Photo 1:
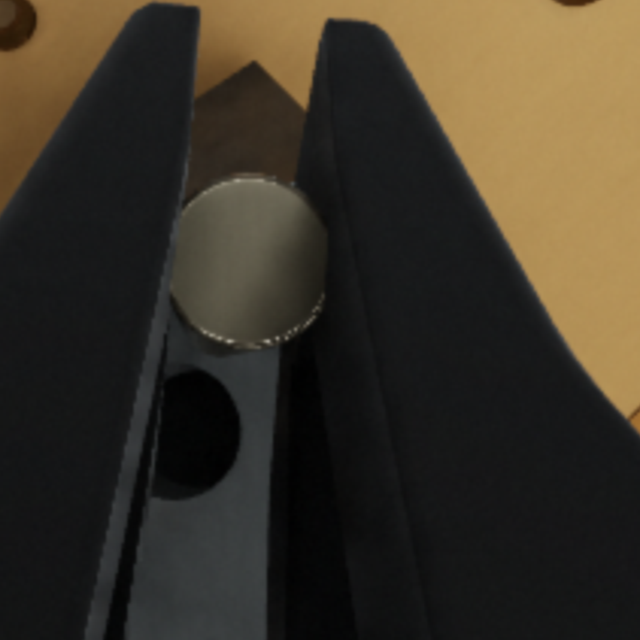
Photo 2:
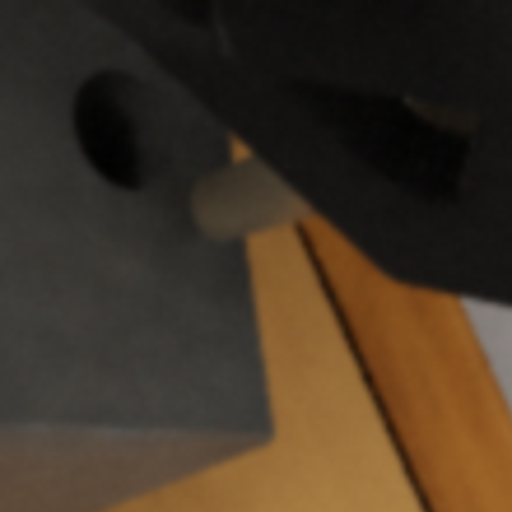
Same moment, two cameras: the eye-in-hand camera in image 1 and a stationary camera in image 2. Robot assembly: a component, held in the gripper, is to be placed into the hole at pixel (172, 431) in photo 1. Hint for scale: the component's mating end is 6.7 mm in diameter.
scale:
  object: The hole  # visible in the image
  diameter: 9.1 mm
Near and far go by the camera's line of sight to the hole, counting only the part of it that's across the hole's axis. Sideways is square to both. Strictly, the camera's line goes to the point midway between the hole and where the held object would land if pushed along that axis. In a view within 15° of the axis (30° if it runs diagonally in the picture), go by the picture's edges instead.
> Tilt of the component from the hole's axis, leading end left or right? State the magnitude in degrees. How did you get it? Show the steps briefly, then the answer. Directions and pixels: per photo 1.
Leading end at [220, 318]
30 mm back along its center line: [239, 279]
If it were straight, that would be at [186, 286]
The difference has a component of 52.5 px right
At about 20.38 px/mm, that's 52.5 / 20.38 = 2.6 mm
Its back end leans asin(2.6 / 30) = 5° that way, so its leading end points left
Answer: 5° left
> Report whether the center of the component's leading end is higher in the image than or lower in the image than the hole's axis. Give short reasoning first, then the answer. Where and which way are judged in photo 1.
Leading end at [220, 318], hole at [172, 431]
Gap along the axis ≈ 3.6 mm
Pushed straight in, it lands at [223, 320]
Its miss has a component of 110.2 px up in the image
Scale that way ≈ 15.08 px/mm
Offset = 110.2 / 15.08 = 7.3 mm
Answer: higher
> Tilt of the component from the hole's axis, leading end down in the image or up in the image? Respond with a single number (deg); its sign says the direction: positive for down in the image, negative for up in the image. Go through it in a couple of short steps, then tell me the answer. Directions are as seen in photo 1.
Leading end at [220, 318]
30 mm back along its center line: [239, 279]
If it were straight, that would be at [186, 286]
The difference has a component of 6.9 px up in the image
At about 20.35 px/mm, that's 6.9 / 20.35 = 0.3 mm
Its back end leans asin(0.3 / 30) = 1° that way, so its leading end points down in the image
Answer: 1
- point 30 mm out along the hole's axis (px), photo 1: [125, 435]
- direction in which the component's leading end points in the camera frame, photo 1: [0.02, 0.07, 1.00]
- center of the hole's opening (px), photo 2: [124, 129]
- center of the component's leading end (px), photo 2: [217, 207]
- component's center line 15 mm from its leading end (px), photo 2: [350, 160]
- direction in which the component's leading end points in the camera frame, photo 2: [-0.58, 0.13, 0.80]
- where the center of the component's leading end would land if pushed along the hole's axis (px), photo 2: [185, 222]
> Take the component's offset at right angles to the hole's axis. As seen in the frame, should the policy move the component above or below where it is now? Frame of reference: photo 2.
Above
